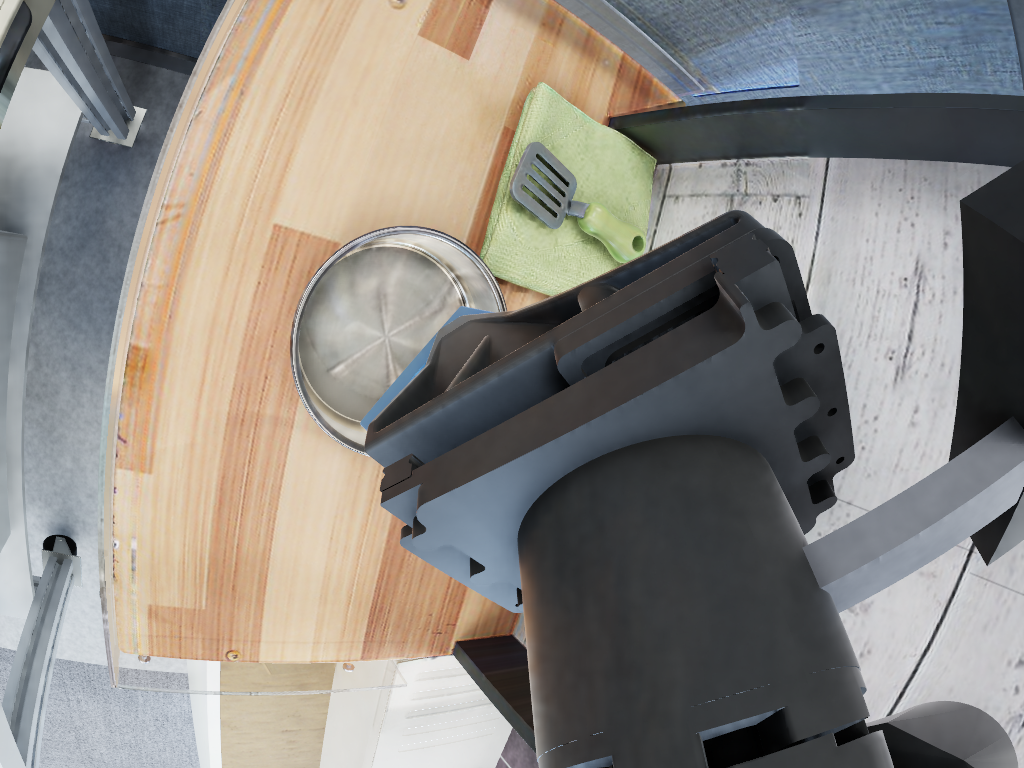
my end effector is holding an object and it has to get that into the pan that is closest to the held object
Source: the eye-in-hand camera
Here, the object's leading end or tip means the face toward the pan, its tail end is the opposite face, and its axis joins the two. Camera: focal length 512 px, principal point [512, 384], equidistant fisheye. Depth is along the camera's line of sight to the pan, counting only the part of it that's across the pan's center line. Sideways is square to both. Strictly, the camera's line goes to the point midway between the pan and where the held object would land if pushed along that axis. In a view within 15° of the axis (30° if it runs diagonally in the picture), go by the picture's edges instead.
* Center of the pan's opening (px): [409, 346]
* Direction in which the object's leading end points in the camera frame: [-0.56, -0.22, 0.80]
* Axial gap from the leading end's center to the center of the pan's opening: 1.8 cm
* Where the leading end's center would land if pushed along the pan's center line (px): [417, 377]
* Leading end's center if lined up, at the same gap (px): [426, 353]
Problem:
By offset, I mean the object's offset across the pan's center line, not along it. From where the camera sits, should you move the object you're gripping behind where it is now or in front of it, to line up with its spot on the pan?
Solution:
In front
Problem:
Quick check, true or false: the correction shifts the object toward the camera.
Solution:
True
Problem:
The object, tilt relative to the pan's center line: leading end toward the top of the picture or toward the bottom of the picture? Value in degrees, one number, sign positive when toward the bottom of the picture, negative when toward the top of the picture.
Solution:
1
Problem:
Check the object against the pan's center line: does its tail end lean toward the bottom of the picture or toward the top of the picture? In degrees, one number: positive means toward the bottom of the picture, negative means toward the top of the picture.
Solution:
-1
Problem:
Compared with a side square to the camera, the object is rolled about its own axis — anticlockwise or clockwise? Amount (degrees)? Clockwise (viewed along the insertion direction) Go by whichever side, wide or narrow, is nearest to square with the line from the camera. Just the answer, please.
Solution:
Clockwise, 15 degrees
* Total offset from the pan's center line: 1.4 cm
